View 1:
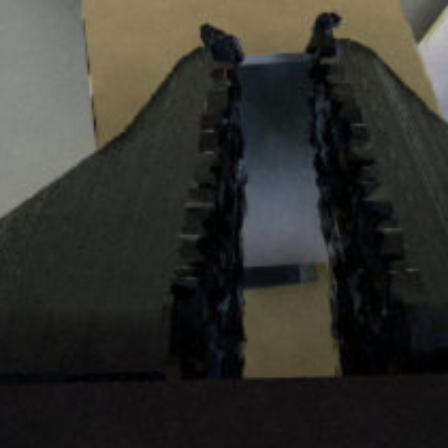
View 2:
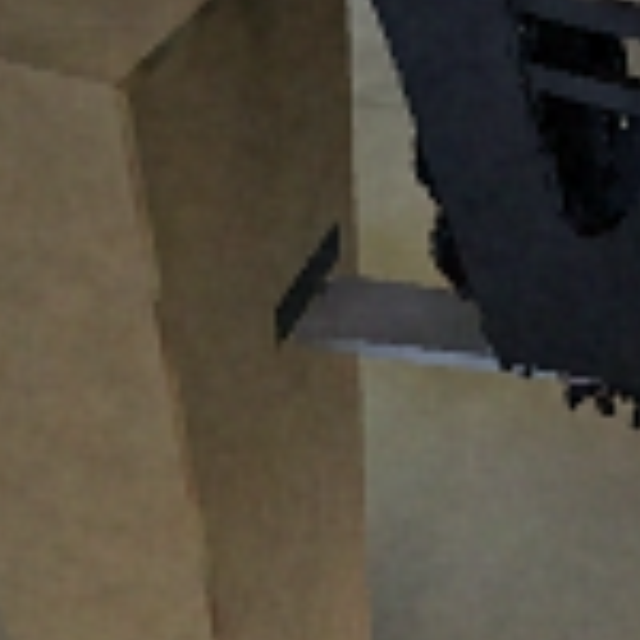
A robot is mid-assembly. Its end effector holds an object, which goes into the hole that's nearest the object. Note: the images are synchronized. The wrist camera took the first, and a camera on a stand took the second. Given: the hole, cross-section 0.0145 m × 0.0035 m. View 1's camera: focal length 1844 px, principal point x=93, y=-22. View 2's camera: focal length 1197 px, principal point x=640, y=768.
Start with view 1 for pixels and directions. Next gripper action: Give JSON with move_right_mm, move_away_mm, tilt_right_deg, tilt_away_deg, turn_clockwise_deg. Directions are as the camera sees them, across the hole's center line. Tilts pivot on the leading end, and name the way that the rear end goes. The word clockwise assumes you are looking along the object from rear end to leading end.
{"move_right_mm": -5.4, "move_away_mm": 0.2, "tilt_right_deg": 0, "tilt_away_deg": 7, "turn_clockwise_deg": -4}

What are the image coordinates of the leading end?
x=285, y=261

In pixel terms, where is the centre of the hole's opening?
x=239, y=277

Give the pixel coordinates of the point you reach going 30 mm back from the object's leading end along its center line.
x=276, y=65

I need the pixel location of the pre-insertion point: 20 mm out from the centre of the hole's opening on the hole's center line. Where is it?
x=229, y=139

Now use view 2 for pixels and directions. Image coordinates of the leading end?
x=313, y=309

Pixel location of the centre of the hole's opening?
x=309, y=282

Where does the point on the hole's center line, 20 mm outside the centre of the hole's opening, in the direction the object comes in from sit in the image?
x=507, y=330

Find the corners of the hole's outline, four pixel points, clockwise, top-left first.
x=332, y=229, x=334, y=261, x=284, y=337, x=281, y=304

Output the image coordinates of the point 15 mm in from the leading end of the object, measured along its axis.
x=467, y=328

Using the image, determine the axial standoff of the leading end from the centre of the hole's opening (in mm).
2.4 mm

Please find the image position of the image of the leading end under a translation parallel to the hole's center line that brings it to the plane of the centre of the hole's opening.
x=289, y=303

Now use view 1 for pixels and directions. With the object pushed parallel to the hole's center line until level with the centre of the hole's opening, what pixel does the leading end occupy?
x=286, y=276

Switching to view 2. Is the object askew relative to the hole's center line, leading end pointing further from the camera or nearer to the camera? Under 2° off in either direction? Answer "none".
Further

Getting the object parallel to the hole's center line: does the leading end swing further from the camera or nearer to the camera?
Nearer
